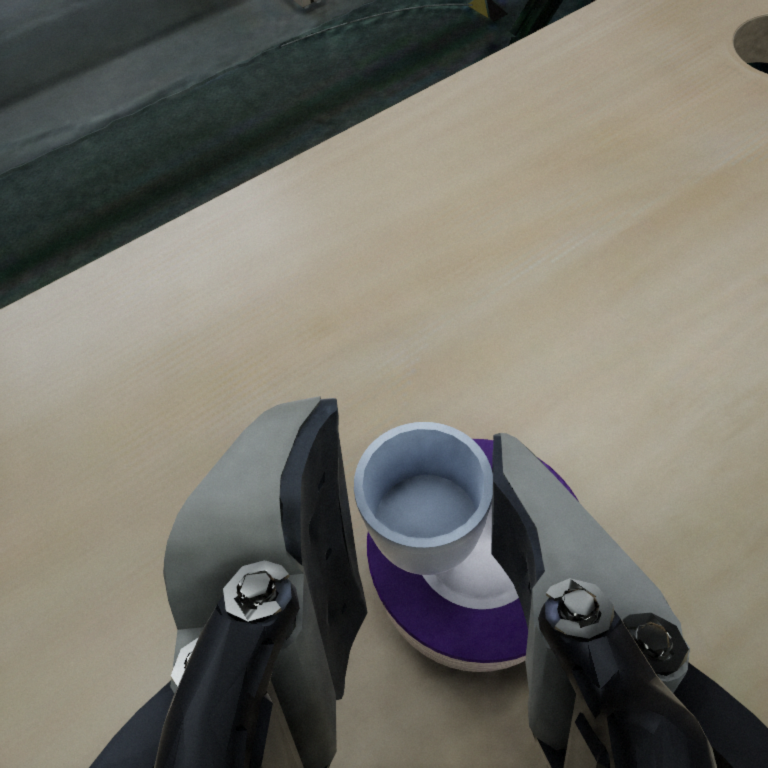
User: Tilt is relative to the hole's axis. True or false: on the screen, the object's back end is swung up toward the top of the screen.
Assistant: True
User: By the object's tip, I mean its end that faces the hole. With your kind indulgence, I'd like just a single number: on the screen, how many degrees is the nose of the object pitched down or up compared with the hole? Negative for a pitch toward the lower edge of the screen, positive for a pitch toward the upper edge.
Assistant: -7°
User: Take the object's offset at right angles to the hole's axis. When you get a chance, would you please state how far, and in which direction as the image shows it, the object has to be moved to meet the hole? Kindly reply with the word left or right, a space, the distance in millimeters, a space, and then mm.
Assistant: right 13 mm
